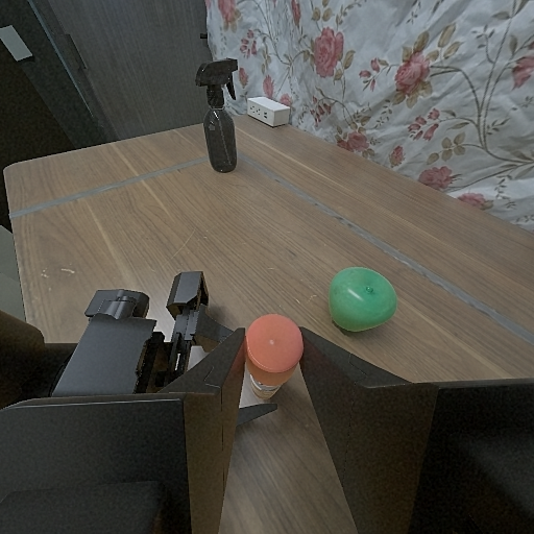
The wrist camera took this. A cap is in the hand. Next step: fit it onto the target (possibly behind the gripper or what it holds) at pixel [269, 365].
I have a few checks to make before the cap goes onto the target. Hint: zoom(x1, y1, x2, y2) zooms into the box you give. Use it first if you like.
zoom(240, 320, 350, 430)
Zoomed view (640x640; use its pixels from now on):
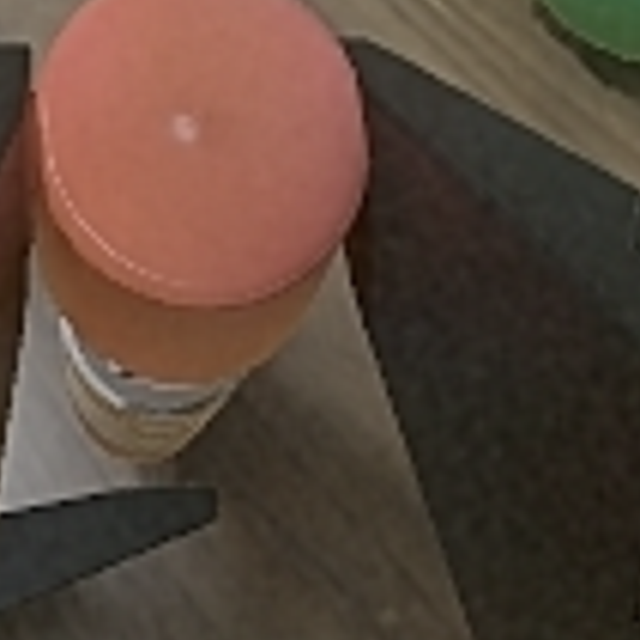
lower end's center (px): (180, 218)
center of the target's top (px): (171, 266)
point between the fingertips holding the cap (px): (153, 99)
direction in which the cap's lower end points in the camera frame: [-0.05, 0.67, 0.74]
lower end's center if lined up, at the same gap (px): (188, 201)
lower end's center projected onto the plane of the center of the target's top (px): (164, 281)

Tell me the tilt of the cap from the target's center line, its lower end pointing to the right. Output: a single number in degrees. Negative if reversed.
0

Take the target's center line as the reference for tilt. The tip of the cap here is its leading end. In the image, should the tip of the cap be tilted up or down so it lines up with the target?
up

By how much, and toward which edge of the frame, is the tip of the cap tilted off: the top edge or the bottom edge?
5° toward the bottom edge

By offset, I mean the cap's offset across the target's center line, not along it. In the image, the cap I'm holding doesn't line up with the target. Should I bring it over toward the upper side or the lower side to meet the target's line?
upper

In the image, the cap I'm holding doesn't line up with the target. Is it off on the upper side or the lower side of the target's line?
lower
